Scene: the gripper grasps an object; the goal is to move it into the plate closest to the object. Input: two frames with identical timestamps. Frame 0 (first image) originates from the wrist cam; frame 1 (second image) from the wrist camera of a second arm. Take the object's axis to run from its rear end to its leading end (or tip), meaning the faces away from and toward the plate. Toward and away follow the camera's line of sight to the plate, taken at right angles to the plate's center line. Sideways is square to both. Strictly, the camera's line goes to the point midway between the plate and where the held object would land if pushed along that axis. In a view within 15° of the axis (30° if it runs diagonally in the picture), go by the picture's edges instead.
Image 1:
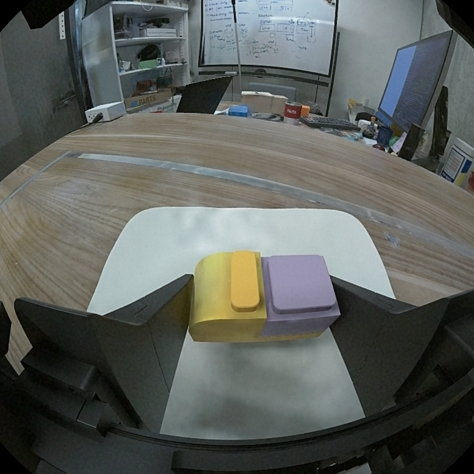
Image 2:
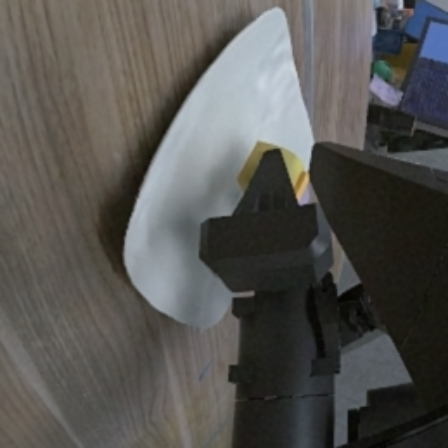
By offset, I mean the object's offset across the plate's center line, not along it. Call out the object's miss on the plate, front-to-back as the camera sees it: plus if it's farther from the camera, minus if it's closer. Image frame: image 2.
+6.2 mm
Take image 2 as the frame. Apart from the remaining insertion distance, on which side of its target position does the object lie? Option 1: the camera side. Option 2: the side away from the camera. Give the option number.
2
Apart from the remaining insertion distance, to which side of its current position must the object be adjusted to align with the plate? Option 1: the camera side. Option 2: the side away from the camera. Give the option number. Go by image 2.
1
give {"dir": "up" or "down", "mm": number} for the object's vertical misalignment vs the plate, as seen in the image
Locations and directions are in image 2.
{"dir": "up", "mm": 5.7}
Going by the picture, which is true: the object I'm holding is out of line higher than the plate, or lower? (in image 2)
higher
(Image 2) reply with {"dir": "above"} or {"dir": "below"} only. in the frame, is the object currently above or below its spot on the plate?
{"dir": "above"}
